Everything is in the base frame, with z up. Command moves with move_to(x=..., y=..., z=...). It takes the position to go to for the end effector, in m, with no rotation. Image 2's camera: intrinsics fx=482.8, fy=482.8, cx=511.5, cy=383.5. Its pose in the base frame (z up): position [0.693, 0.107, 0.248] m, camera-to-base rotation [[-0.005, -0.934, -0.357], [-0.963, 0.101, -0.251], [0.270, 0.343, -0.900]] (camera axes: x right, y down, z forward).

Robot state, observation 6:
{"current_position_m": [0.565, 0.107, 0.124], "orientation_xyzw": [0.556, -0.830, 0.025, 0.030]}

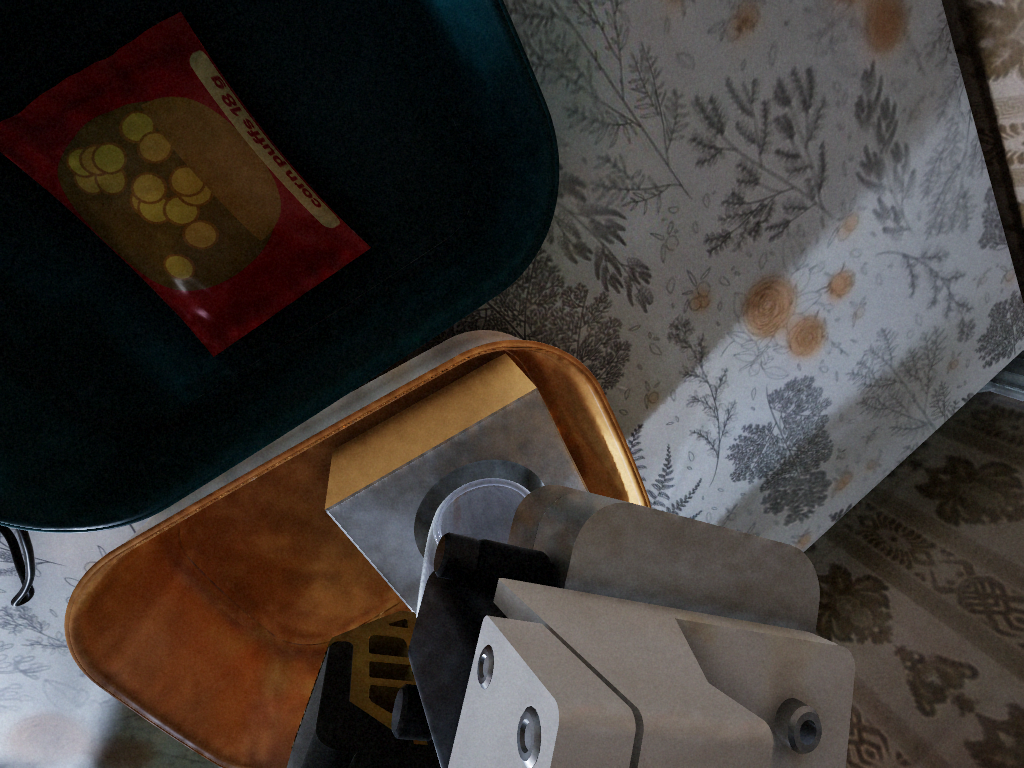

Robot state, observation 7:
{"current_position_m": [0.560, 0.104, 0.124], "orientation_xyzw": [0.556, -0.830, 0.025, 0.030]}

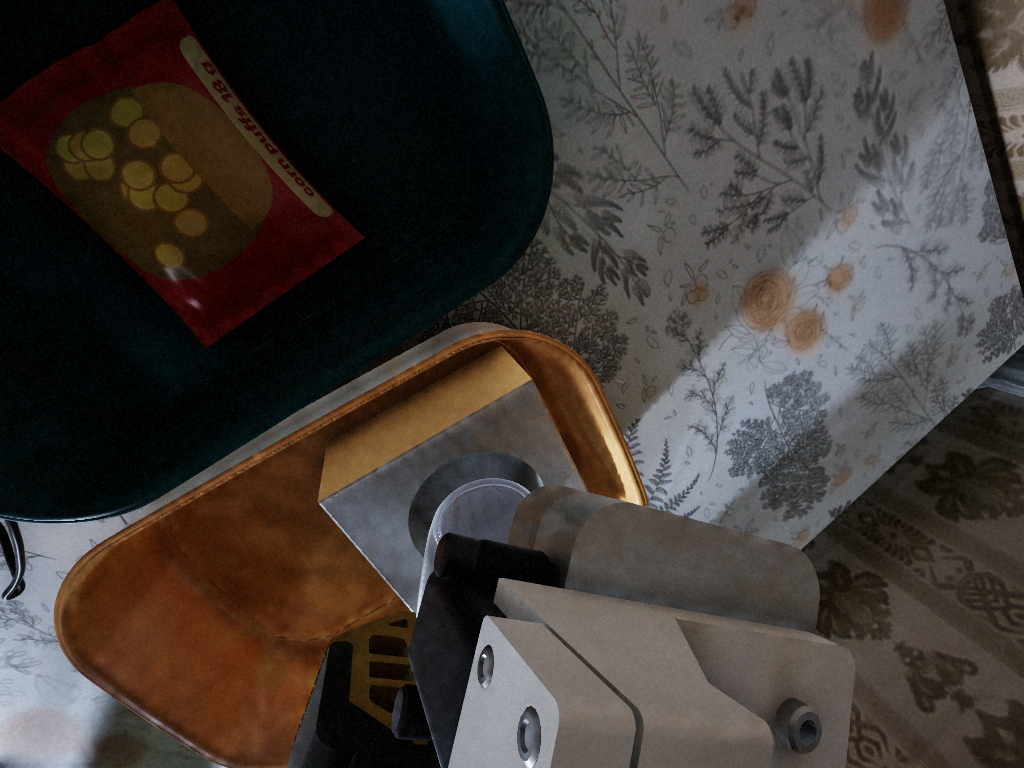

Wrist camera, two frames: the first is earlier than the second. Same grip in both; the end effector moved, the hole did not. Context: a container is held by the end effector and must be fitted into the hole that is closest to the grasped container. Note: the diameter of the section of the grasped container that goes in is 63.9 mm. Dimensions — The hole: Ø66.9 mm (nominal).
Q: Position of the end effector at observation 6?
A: [0.565, 0.107, 0.124]
